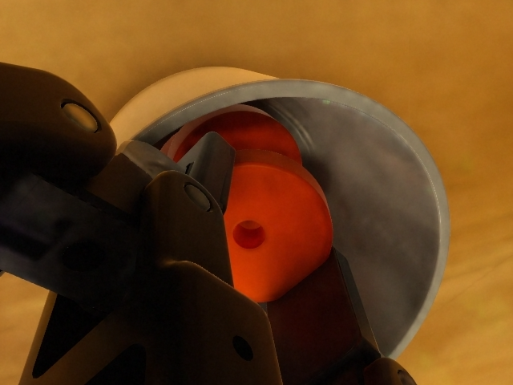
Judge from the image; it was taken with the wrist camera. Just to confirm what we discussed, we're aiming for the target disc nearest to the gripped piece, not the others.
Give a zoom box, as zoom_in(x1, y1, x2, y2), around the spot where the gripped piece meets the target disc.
zoom_in(70, 70, 330, 330)
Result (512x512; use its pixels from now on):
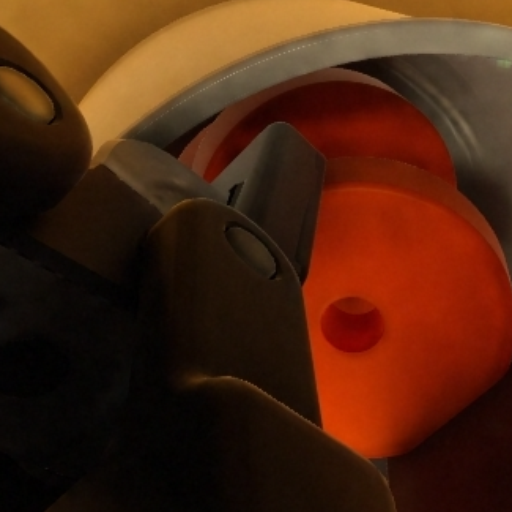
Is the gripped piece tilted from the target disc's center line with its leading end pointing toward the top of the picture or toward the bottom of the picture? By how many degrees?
1° up
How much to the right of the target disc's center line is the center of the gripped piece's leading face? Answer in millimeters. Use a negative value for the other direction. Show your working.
Leading end at (362, 292), target disc at (332, 215)
Gap along the axis ≈ 13.1 mm
Pushed straight on, it lands at (335, 252)
Its miss has a component of 2.6 px right
Scale that way ≈ 7.1 px/mm
Offset = 2.6 / 7.1 = 0.4 mm
=> 0.4
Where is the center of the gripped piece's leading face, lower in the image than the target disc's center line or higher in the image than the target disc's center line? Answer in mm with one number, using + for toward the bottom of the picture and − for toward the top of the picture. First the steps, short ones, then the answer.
Leading end at (362, 292), target disc at (332, 215)
Gap along the axis ≈ 13.1 mm
Pushed straight on, it lands at (335, 252)
Its miss has a component of 37.6 px toward the bottom of the picture
Scale that way ≈ 6.74 px/mm
Offset = 37.6 / 6.74 = 5.6 mm
=> 5.6
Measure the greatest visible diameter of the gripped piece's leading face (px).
291
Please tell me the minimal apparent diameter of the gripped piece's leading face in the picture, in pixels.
260
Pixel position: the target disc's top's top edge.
(330, 80)
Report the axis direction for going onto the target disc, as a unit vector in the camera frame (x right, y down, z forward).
[-0.29, -0.38, 0.88]
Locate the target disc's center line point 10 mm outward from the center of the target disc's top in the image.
(353, 243)
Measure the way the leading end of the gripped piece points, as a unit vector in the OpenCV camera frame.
[0.02, -0.40, 0.91]
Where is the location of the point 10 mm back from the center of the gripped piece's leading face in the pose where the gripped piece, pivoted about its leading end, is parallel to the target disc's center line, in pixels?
(387, 329)
